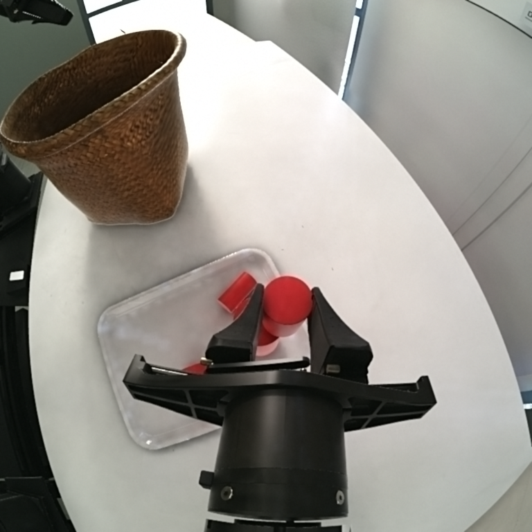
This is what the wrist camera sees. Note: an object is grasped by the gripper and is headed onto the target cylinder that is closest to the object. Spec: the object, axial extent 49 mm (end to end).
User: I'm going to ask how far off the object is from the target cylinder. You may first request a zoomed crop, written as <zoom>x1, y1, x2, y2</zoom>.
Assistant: <zoom>170, 210, 360, 400</zoom>
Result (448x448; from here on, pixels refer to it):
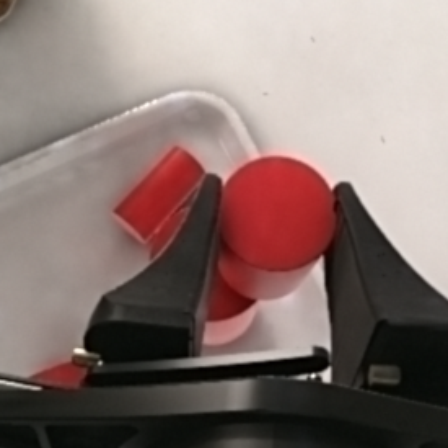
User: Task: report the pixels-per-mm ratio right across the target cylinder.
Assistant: 2.7
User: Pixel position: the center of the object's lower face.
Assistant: (264, 252)
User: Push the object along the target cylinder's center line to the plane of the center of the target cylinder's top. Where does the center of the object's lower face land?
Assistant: (263, 255)
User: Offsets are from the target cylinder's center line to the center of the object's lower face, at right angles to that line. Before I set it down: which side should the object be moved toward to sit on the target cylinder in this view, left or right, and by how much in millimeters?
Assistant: Left, 19.5 millimeters
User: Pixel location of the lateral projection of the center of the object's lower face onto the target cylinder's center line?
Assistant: (210, 257)
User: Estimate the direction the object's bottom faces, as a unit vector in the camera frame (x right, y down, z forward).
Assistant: [-0.02, 0.42, 0.91]
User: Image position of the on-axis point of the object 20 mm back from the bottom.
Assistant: (269, 238)
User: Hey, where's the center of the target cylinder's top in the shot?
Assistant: (210, 260)
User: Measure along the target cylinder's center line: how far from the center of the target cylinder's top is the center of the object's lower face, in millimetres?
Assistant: Hard to tell when looking along the axis: about 0 to 16 mm. A side view would help.
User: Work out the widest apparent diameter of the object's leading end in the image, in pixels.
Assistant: 97
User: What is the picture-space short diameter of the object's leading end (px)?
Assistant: 93
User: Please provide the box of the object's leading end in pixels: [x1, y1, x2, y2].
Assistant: [216, 206, 312, 300]
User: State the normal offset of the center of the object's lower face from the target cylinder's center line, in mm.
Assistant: 19.6
